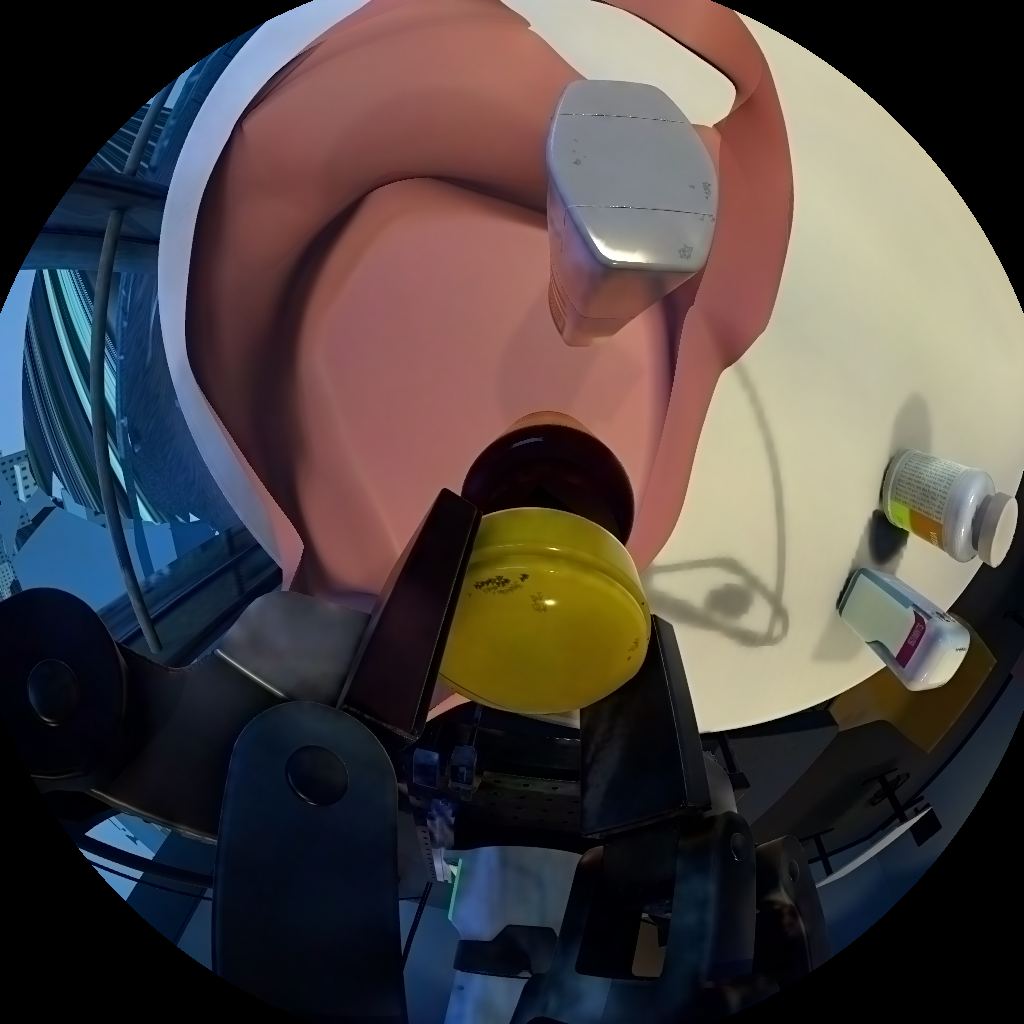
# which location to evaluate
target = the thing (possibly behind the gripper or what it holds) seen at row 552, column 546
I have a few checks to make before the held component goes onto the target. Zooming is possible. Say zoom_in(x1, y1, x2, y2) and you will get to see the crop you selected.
zoom_in(370, 440, 720, 790)
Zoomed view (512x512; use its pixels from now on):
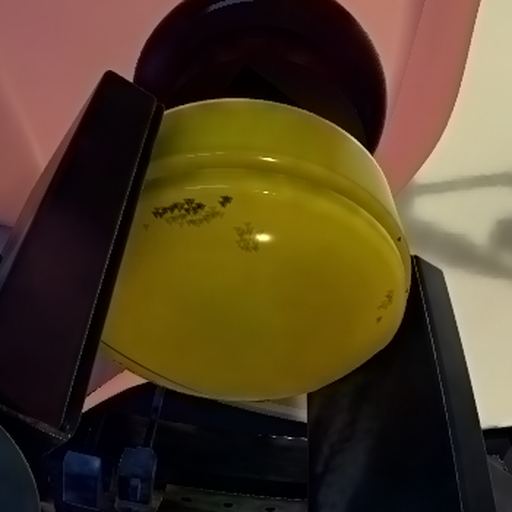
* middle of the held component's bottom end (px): [239, 232]
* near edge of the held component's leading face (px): [244, 98]
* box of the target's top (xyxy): [148, 56, 367, 256]
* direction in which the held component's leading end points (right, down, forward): [0.10, -0.51, 0.86]
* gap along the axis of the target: 10.3 mm
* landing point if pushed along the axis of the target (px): [242, 196]
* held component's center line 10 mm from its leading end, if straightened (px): [236, 276]
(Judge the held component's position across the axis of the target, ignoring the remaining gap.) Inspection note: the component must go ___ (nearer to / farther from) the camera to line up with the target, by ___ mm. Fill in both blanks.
Nearer to, 5.2 mm
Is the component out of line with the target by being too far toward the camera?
No
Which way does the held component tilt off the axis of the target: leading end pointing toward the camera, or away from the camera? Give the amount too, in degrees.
13° toward
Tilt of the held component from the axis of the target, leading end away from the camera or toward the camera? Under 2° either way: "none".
toward
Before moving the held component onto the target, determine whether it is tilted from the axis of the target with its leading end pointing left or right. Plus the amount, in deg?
0°
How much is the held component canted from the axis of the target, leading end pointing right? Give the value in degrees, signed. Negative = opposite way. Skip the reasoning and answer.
0
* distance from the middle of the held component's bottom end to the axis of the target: 5.6 mm
